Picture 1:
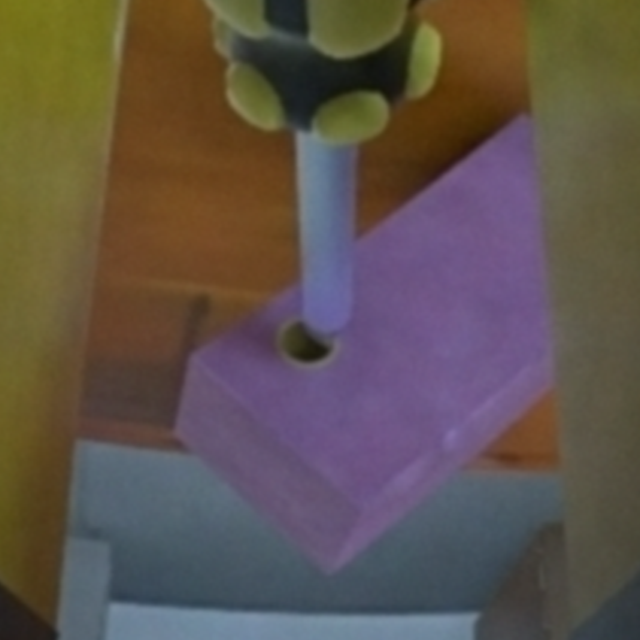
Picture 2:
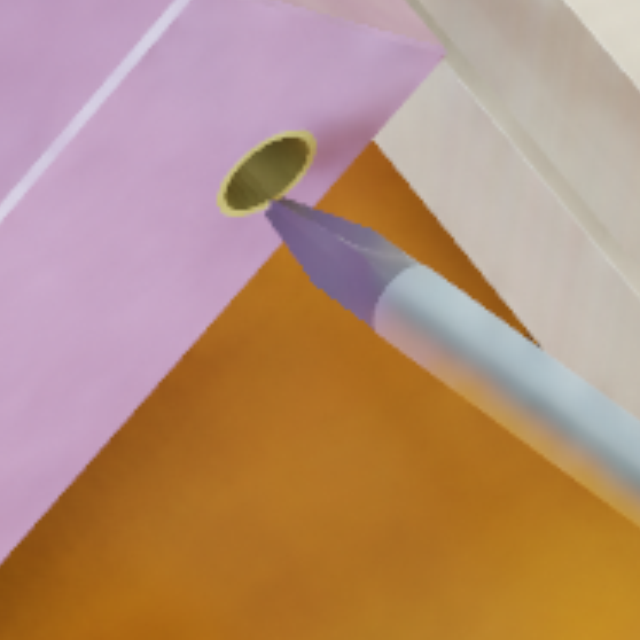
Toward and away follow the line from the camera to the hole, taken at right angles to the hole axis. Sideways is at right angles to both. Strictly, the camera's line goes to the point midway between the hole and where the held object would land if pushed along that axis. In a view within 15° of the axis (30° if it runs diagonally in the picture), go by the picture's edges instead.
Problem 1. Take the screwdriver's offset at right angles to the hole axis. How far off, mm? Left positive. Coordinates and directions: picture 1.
-2 mm

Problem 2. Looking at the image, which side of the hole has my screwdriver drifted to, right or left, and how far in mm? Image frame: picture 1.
Right, 2 mm

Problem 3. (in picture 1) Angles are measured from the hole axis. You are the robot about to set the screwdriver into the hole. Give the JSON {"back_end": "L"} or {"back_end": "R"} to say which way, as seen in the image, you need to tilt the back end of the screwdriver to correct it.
{"back_end": "R"}

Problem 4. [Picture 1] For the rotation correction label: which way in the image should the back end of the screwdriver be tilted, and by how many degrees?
Right, 5°

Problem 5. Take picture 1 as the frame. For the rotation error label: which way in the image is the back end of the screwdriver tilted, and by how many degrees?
Left, 5°

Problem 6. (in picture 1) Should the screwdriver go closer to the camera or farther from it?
Farther

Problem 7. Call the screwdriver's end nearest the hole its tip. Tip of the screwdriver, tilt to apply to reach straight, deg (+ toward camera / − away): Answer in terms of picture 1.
13°

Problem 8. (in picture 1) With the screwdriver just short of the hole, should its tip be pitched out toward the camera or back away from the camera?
Out toward the camera

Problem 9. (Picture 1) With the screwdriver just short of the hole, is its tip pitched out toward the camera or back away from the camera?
Back away from the camera
